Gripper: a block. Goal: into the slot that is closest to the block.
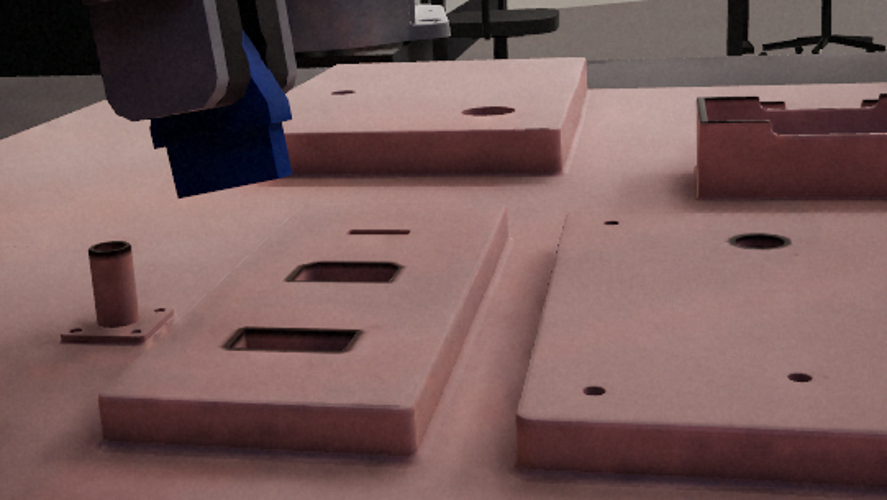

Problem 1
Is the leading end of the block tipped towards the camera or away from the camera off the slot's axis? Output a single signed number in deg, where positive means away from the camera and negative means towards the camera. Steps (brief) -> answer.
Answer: If it were straight, the block would be seen about 77° from end-on
It's seen about 88° from end-on
Its top leans 88 - 77 = 11° away from the camera, so its leading end points towards the camera
Answer: -11

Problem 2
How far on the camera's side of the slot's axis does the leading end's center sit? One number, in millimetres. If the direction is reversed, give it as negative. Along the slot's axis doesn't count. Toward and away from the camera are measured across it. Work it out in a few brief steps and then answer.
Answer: Leading end at (235, 186), slot at (292, 339)
Gap along the axis ≈ 27.4 mm
Pushed straight in, it lands at (250, 345)
Its miss has a component of 2.2 px towards the camera
Scale that way ≈ 2.11 px/mm
Offset = 2.2 / 2.11 = 1.0 mm
Answer: 1.0

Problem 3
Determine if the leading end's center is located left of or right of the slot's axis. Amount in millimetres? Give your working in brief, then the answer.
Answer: Leading end at (235, 186), slot at (292, 339)
Gap along the axis ≈ 27.4 mm
Pushed straight in, it lands at (250, 345)
Its miss has a component of 43.0 px left
Scale that way ≈ 5.96 px/mm
Offset = 43.0 / 5.96 = 7.2 mm
Answer: left, 7.2 mm

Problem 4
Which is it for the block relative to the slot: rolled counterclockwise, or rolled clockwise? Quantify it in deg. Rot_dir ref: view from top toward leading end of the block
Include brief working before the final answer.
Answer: Across its leading end, its midline runs from (186, 196) to (285, 176)
Matched to the slot, that would run from (185, 196) to (286, 176)
So it's rolled about 2° clockwise
Answer: clockwise, 2 deg

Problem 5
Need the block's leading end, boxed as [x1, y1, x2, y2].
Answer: [178, 174, 292, 199]

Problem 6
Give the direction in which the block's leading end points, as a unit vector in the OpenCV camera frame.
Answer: [0.21, 0.97, 0.09]

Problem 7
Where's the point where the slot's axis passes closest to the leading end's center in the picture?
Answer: (279, 181)
